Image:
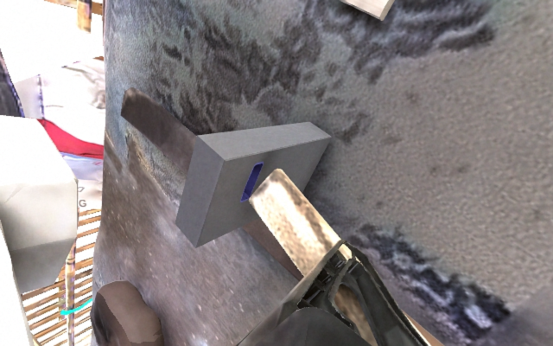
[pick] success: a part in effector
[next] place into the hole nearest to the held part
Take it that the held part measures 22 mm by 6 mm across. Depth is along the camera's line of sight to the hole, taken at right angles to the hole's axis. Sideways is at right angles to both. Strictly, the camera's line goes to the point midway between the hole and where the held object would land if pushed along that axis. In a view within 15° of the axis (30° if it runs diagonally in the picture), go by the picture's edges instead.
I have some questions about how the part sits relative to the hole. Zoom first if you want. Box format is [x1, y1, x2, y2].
[210, 100, 440, 330]
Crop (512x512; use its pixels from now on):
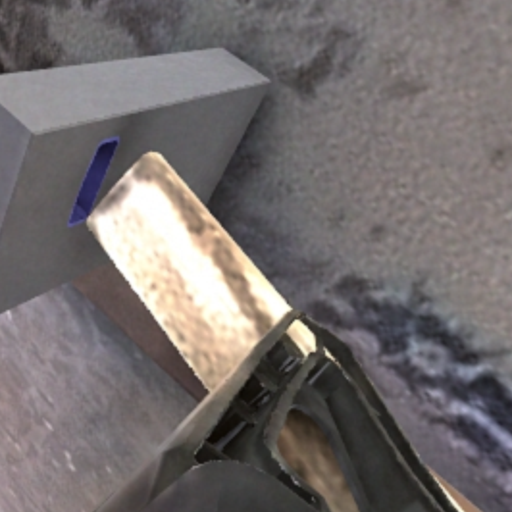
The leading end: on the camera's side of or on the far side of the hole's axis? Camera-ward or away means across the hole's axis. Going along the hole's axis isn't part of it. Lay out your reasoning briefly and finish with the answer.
Leading end at (120, 188), hole at (92, 183)
Gap along the axis ≈ 8.0 mm
Pushed straight in, it lands at (95, 166)
Its miss has a component of 8.5 px towards the camera
Scale that way ≈ 2.1 px/mm
Offset = 8.5 / 2.1 = 4.0 mm
Answer: Camera's side
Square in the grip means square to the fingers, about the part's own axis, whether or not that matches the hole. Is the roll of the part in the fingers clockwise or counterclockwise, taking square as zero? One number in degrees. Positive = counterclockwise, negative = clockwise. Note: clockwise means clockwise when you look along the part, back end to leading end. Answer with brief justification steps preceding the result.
Across its leading end, its midline runs from (89, 223) to (153, 151)
Square in the fingers, that would run from (93, 223) to (149, 151)
So it's rolled about 7° clockwise
Answer: -7
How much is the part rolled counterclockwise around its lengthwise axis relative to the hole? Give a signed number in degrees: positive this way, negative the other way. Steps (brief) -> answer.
Across its leading end, its midline runs from (89, 223) to (153, 151)
Matched to the hole, that would run from (100, 221) to (143, 151)
So it's rolled about 18° clockwise
Answer: -18
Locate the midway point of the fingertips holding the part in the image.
(279, 370)
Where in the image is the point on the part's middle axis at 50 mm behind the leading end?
(276, 385)
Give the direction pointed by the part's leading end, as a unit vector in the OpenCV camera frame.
[-0.58, -0.70, 0.42]
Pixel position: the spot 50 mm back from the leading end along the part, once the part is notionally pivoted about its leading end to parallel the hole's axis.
(309, 352)
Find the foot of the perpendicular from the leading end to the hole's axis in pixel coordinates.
(116, 205)
